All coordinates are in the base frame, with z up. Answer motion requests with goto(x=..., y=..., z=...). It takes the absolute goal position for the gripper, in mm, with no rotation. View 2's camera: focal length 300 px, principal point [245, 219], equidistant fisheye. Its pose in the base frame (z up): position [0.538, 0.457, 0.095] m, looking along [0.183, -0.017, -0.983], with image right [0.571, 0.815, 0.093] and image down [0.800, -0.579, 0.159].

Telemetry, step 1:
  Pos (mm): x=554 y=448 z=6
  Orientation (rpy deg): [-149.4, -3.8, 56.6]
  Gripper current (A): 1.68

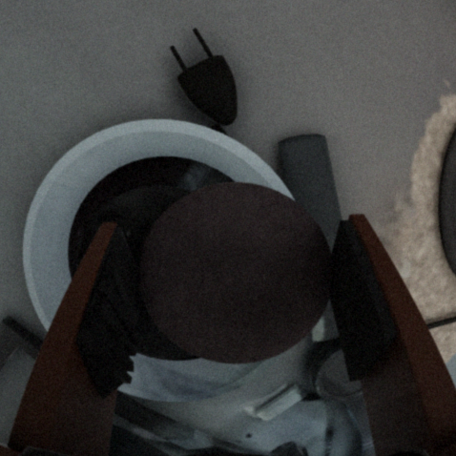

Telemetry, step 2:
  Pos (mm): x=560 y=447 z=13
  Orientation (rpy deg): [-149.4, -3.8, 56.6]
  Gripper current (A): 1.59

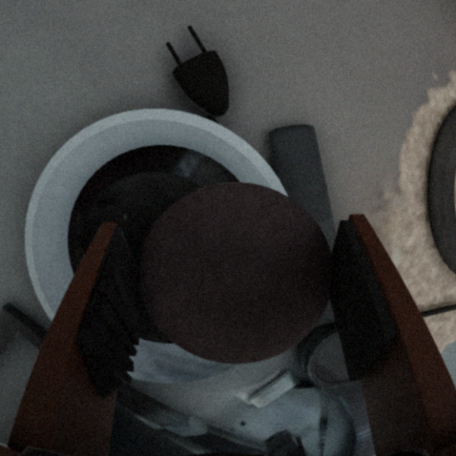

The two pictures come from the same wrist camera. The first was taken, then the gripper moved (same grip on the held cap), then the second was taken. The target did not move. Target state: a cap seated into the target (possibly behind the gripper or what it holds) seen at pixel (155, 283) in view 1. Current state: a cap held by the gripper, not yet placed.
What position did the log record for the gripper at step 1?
x=554 y=448 z=6

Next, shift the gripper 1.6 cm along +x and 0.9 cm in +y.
goto(x=576, y=456, z=13)
